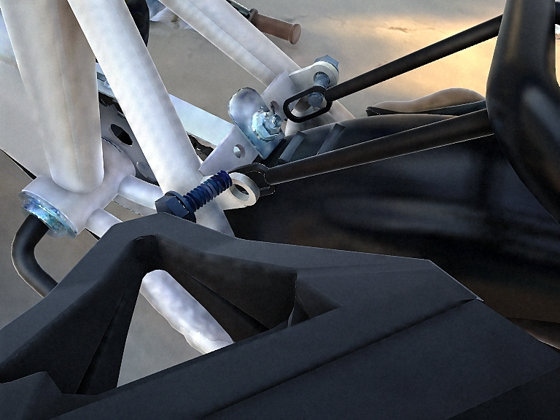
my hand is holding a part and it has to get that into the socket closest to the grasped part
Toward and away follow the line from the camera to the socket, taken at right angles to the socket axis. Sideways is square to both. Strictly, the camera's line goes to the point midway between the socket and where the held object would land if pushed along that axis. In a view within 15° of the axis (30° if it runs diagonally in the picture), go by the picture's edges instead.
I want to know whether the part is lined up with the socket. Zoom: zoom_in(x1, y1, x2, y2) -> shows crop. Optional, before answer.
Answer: zoom_in(140, 130, 280, 270)
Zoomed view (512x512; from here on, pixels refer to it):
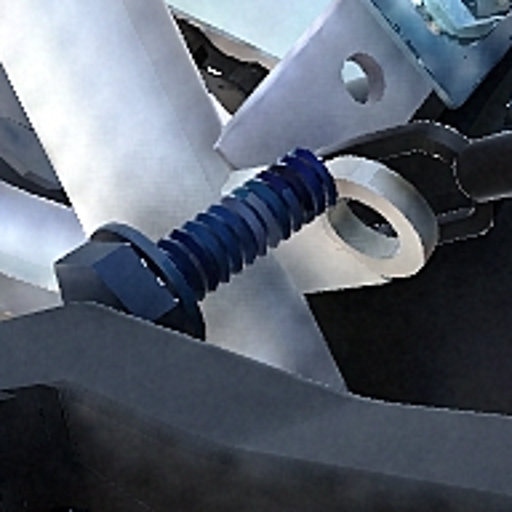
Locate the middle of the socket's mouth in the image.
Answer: [363, 229]
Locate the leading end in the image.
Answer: [312, 178]
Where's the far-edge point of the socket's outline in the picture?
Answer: [349, 246]
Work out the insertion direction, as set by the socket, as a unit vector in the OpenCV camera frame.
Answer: [0.44, -0.70, 0.56]
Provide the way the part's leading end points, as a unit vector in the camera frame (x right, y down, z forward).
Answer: [0.63, -0.53, 0.57]
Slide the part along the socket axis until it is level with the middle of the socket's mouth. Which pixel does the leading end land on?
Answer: [328, 157]
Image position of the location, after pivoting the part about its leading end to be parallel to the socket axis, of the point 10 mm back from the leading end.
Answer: [246, 263]
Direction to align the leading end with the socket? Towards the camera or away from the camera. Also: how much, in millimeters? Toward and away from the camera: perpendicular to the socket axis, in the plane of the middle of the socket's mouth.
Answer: 5.5 mm away
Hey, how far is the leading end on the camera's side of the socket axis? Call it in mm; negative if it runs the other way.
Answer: 5.5
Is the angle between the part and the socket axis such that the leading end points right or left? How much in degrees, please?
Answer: 14.5 degrees right
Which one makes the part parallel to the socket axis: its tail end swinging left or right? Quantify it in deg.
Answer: 14.5 degrees right
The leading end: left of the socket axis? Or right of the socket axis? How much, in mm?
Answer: 5.9 mm left
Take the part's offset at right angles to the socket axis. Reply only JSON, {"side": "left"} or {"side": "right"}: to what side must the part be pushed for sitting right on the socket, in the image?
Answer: {"side": "right"}
